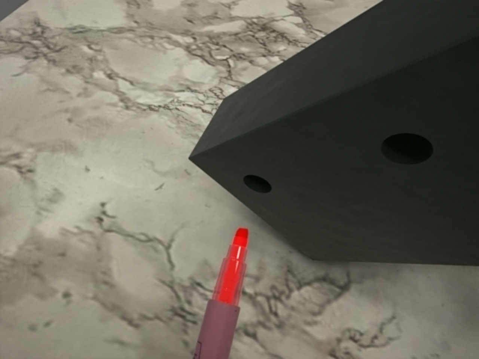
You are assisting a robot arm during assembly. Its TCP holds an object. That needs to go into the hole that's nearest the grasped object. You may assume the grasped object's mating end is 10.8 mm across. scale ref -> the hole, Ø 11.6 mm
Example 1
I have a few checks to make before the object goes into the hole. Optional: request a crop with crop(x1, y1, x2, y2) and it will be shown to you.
crop(160, 129, 390, 359)
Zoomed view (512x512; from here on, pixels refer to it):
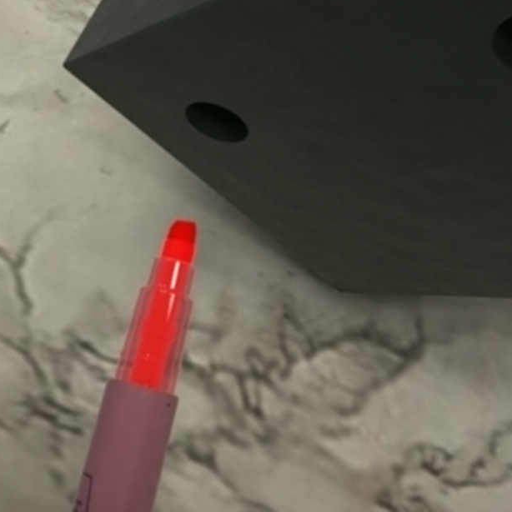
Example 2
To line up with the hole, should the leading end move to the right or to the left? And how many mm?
Left, 1.8 mm
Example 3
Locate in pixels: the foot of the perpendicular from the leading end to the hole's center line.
[176, 213]
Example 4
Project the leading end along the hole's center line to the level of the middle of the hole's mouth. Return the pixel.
[226, 126]
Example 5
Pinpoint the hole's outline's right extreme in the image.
[247, 136]
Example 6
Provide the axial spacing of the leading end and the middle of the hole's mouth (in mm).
18.1 mm
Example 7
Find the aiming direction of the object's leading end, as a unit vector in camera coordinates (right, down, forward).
[0.25, -0.90, 0.37]
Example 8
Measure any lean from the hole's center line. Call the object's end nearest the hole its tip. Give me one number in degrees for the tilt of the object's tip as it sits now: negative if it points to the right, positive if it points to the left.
+9°
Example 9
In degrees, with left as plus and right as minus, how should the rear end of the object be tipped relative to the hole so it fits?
+9°
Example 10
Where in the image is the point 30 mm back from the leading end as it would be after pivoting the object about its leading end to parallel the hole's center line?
[107, 403]
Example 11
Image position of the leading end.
[187, 217]
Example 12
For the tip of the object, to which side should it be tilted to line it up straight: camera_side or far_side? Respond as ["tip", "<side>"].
["tip", "far_side"]
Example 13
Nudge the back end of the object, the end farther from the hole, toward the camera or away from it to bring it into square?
Toward the camera
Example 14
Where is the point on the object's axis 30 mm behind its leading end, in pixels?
[136, 416]
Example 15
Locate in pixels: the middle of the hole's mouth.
[216, 122]
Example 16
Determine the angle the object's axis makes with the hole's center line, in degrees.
11°
